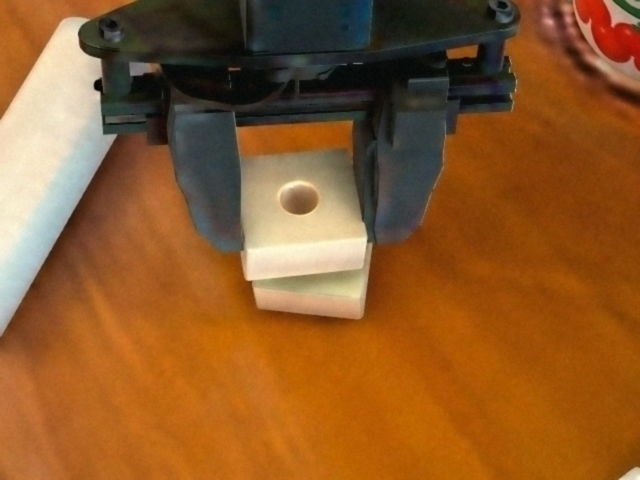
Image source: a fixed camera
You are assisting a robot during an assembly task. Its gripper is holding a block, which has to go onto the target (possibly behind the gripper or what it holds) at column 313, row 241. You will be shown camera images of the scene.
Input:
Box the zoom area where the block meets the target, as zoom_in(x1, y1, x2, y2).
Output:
zoom_in(170, 120, 460, 410)
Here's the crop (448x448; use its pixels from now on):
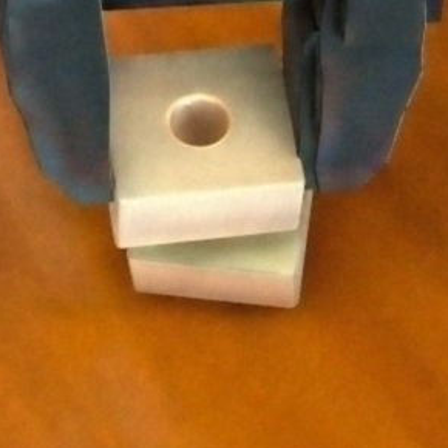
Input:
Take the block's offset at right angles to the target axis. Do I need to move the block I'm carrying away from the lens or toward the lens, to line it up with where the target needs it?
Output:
I need to move it toward the lens.
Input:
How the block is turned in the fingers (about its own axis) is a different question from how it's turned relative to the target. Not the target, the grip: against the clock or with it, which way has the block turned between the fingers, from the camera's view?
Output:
against
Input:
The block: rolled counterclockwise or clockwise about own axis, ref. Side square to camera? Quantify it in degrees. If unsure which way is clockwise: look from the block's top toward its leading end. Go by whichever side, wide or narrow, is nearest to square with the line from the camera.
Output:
Counterclockwise, 13 deg
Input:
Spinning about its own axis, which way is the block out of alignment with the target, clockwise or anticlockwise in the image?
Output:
It's out anticlockwise.
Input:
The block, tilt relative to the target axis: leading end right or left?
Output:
Left
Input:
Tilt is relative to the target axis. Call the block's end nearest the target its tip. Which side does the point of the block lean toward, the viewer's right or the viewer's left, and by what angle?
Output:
The viewer's left, 7°
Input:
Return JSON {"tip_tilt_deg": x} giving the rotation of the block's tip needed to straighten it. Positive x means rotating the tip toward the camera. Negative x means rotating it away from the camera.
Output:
{"tip_tilt_deg": -8}
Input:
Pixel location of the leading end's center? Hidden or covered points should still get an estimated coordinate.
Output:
[194, 168]
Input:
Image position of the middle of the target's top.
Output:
[222, 188]
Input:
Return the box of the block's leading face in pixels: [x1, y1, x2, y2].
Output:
[92, 90, 299, 250]
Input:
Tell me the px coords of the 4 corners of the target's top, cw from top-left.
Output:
[150, 102], [317, 119], [296, 277], [124, 258]
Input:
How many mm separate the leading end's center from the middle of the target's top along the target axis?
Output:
6.6 mm
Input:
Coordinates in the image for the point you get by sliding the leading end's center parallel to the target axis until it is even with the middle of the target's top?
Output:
[196, 185]
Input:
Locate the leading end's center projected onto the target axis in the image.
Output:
[220, 171]
